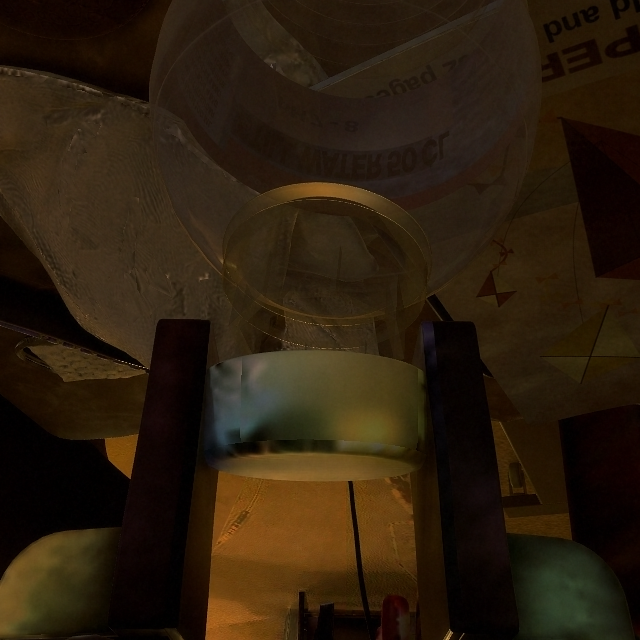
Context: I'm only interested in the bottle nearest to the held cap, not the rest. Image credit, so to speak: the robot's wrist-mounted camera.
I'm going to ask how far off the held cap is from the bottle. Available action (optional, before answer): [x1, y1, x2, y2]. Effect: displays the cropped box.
[210, 280, 510, 580]
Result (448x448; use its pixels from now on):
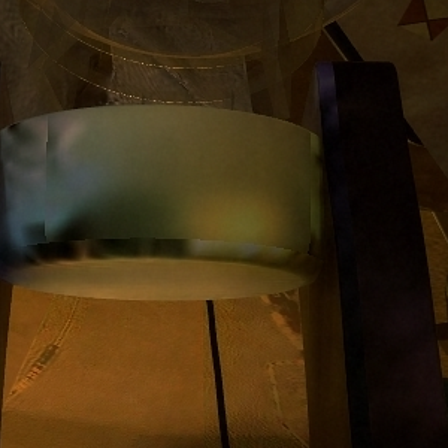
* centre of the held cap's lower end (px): x=157, y=152
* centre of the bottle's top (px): x=160, y=93
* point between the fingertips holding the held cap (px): x=156, y=123
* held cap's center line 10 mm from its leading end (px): x=156, y=269
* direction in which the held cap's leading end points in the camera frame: [0.01, -0.94, 0.33]
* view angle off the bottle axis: 56°
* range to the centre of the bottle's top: 9.7 cm
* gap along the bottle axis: 6.2 mm
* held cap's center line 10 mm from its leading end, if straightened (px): x=145, y=259
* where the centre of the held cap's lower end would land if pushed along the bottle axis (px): x=164, y=93
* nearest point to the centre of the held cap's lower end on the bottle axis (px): x=154, y=152

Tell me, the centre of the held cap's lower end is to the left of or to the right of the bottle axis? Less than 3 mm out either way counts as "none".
none

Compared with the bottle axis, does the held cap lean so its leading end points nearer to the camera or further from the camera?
nearer

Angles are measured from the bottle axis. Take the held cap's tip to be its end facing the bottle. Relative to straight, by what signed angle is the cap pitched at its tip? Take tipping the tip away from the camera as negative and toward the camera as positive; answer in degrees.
+16°

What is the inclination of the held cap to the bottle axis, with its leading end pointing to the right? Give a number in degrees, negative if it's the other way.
-5
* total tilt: 17°
